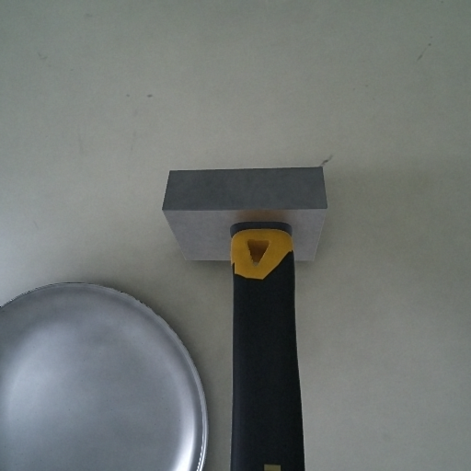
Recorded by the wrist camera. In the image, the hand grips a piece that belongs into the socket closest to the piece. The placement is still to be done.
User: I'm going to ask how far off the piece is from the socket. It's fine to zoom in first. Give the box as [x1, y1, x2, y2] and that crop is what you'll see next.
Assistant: [130, 140, 410, 420]
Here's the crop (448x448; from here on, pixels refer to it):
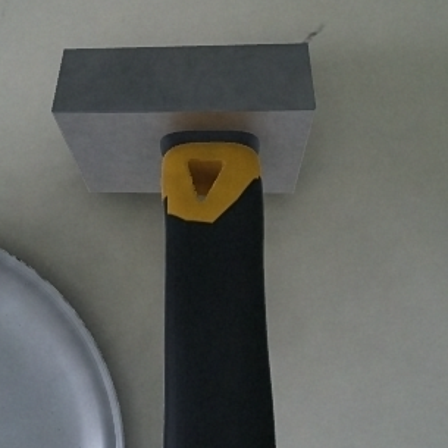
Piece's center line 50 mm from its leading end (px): (211, 285)
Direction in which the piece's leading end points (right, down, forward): [0.04, -0.81, 0.59]
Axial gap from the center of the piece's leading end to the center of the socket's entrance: 2.2 mm
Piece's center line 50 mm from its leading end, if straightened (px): (209, 290)
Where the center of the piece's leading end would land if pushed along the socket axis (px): (210, 149)
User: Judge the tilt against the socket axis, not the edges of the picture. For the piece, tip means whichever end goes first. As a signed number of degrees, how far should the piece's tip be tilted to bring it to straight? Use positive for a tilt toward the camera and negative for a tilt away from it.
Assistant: +5°
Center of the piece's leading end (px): (210, 154)
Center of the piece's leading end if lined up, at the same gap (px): (209, 154)
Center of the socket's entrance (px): (209, 149)
